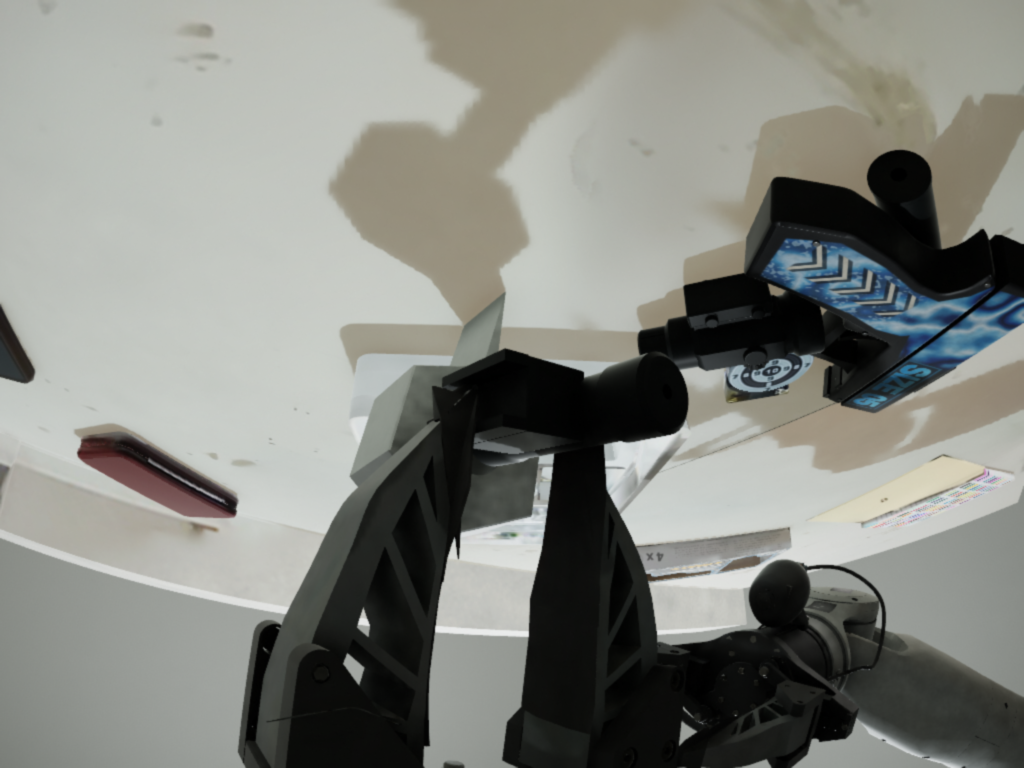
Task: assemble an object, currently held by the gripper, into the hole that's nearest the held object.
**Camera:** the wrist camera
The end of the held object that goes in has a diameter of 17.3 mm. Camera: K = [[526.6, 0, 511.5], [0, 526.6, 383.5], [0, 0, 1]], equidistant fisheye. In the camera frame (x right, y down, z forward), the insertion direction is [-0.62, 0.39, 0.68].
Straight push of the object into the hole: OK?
No. Swing the object's rear end 8 deg up in the image and 9 deg farther from the camera, pivoting on its leading end. Move the object 2.8 mm farther from the camera. Then guide it straight in.

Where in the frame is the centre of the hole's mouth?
(474, 442)

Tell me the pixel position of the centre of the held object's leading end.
(490, 436)

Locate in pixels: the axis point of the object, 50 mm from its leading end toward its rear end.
(617, 404)

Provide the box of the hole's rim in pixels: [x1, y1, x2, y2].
[445, 410, 501, 475]

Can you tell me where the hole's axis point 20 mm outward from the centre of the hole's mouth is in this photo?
(515, 420)

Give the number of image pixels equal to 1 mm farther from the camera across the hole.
2.4

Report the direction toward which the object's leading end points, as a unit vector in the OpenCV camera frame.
[-0.59, 0.22, 0.78]

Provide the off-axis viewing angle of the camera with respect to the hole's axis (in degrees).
41 deg

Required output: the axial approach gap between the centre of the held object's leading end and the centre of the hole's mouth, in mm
10.6 mm

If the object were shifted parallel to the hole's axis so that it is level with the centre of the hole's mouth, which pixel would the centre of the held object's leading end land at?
(469, 448)
